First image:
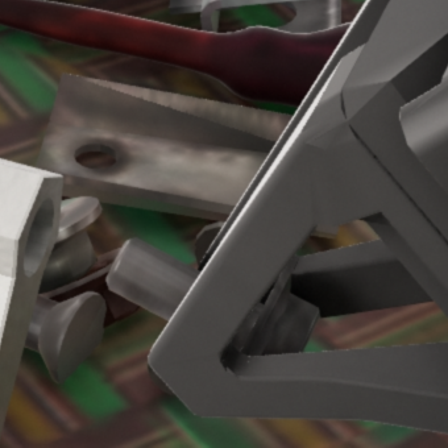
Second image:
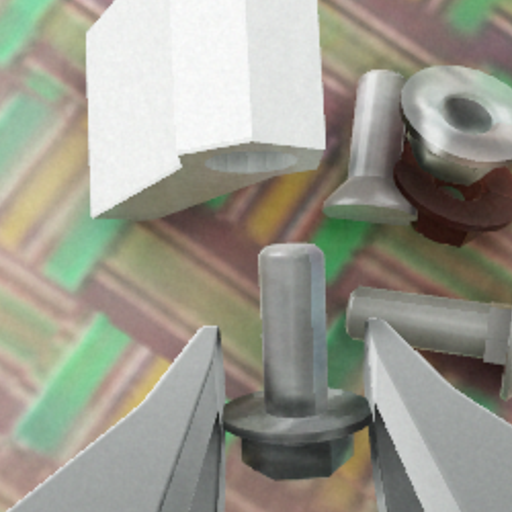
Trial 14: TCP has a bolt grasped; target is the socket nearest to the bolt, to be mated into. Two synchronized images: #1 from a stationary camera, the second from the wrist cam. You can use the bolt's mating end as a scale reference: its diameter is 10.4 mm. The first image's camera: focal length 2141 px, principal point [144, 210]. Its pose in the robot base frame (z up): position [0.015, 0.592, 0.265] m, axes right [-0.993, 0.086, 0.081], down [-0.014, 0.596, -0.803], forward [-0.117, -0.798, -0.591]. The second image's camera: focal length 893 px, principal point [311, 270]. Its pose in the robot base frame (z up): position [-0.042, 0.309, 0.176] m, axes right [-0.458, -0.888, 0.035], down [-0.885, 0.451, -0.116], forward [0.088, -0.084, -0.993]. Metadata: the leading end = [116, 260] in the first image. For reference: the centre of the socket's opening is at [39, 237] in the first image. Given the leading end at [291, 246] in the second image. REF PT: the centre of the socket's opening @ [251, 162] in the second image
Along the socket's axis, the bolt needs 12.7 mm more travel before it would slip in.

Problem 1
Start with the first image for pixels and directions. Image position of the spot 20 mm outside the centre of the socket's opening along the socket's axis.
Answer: [148, 267]

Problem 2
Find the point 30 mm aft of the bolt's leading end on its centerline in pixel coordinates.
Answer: [268, 340]

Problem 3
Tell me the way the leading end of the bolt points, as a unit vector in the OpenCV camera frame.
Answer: [-0.88, -0.47, 0.07]

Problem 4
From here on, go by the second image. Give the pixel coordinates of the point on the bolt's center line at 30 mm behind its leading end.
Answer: [297, 429]

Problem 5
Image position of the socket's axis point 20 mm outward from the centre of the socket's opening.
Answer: [258, 291]

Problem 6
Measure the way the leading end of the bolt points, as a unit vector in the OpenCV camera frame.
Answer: [-0.03, -0.99, -0.15]

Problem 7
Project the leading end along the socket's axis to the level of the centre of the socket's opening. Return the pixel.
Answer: [286, 167]

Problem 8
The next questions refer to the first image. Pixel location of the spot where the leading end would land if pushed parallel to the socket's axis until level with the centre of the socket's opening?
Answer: [48, 241]

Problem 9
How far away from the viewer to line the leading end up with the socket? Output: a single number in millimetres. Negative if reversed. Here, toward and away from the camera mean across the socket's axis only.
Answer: -7.2

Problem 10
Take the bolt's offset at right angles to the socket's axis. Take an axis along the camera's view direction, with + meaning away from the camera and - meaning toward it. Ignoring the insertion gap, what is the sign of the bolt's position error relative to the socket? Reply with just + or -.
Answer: +

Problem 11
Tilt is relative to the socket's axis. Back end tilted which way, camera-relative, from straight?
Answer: Away from the camera.

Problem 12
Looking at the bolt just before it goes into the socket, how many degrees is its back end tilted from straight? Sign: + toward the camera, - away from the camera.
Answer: -9°

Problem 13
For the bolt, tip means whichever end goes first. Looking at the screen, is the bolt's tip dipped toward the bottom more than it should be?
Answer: No

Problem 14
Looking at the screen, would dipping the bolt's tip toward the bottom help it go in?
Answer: Yes
